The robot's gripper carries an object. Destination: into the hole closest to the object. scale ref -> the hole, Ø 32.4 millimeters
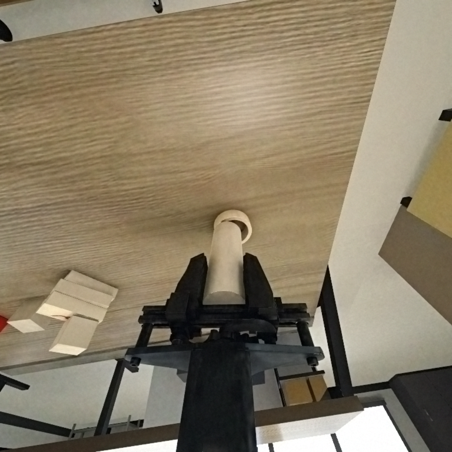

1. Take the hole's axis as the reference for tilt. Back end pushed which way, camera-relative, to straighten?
Away from the camera.

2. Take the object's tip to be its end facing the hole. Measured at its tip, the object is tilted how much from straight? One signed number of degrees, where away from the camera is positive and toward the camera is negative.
+7°

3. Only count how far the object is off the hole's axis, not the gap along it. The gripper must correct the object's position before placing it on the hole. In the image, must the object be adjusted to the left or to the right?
To the right

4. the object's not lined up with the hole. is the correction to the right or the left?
to the right

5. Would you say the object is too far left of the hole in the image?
Yes

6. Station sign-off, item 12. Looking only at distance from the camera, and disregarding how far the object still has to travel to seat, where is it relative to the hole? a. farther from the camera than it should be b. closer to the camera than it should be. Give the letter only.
b

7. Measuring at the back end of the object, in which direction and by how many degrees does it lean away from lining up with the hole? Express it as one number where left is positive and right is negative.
+6°
